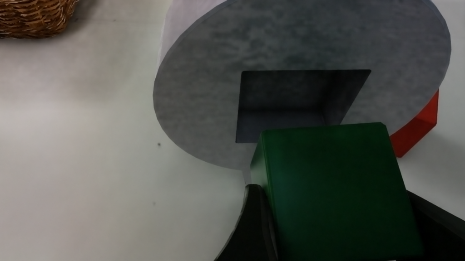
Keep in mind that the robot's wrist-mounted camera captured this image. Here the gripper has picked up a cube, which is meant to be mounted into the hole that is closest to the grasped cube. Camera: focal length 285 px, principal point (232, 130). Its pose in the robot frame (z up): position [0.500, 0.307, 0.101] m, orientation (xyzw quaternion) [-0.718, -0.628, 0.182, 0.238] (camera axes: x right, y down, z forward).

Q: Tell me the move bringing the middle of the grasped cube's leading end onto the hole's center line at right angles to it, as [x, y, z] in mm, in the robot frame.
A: [-0.5, -5.7, 8.7]
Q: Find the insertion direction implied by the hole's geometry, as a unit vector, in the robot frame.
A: [-1.00, 0.09, 0.00]
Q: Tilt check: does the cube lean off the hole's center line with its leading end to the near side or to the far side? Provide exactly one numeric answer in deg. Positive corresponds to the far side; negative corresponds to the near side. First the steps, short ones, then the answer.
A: If it were straight, the cube would be seen about 61° from end-on
It's seen about 73° from end-on
Its back end leans 73 - 61 = 12° to the far side, so its leading end points to the near side
=> -12
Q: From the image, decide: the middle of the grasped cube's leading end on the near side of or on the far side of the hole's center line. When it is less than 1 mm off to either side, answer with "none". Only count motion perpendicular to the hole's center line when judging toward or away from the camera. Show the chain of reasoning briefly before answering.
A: Leading end at (306, 145), hole at (293, 111)
Gap along the axis ≈ 13.5 mm
Pushed straight in, it lands at (301, 122)
Its miss has a component of 12.2 px to the far side
Scale that way ≈ 1.2 px/mm
Offset = 12.2 / 1.2 = 10.2 mm
=> Far side
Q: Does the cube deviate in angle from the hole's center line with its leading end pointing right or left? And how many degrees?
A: Right, 2 deg
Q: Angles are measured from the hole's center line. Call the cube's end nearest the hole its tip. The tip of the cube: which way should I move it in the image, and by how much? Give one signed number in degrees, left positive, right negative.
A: 2°
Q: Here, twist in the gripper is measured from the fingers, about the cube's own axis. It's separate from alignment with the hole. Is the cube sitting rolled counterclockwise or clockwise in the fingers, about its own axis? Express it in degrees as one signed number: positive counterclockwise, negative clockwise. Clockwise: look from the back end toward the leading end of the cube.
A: 1
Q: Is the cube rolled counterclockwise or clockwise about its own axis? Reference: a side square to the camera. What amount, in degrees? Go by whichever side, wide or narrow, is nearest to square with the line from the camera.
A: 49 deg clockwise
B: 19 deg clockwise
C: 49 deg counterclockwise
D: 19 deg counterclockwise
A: B
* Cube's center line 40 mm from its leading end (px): (324, 236)
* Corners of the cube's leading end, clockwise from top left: (261, 128), (385, 120), (337, 157), (249, 164)
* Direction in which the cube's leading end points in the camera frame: [-0.09, -0.92, 0.38]
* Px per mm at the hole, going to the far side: 1.3
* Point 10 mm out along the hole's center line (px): (297, 129)
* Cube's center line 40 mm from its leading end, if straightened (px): (327, 233)
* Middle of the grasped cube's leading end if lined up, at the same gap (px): (299, 135)
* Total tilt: 12 deg
